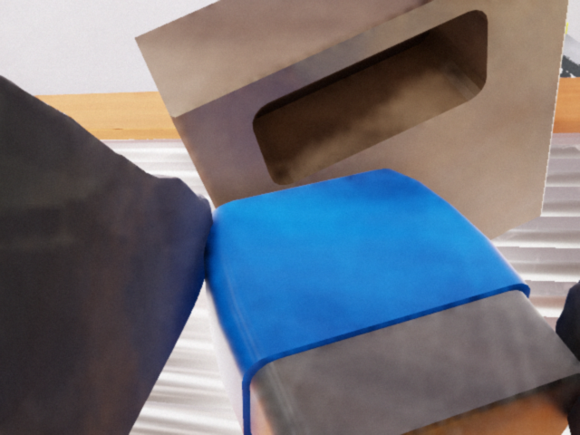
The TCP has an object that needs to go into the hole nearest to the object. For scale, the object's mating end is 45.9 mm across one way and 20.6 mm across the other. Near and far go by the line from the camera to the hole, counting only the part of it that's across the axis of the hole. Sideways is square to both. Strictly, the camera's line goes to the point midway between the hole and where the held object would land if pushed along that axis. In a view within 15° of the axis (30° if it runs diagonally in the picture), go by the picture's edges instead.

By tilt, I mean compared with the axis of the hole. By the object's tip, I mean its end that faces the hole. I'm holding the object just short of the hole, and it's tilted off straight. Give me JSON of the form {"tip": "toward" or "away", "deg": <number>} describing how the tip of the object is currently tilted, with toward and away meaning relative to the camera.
{"tip": "away", "deg": 6}
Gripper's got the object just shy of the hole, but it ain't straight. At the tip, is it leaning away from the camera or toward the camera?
Away
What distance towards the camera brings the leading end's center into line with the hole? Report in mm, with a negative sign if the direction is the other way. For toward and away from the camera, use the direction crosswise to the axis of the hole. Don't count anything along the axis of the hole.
3.8
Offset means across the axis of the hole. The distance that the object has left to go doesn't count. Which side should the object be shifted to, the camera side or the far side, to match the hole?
The camera side, 3.8 mm.
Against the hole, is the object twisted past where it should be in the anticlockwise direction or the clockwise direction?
clockwise
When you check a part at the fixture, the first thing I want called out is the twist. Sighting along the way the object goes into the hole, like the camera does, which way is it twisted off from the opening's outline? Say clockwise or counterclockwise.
clockwise
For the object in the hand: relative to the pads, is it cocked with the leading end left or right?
Left
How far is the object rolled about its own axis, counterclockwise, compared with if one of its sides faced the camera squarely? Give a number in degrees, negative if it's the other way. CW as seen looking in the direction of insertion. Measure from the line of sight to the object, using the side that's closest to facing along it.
-25
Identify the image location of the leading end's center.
(302, 217)
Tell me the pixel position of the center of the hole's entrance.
(376, 101)
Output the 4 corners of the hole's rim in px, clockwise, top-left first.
(246, 112), (488, 2), (486, 92), (275, 191)
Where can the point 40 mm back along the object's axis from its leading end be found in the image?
(405, 389)
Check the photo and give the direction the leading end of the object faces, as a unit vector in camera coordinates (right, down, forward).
[-0.36, -0.62, 0.70]
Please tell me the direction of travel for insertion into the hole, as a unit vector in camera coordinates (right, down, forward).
[-0.38, -0.69, 0.62]
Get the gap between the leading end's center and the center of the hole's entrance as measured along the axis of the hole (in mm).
10.0 mm
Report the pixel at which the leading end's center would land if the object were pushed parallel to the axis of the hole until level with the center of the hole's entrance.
(282, 182)
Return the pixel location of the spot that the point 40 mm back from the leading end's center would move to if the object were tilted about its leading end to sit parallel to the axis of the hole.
(407, 401)
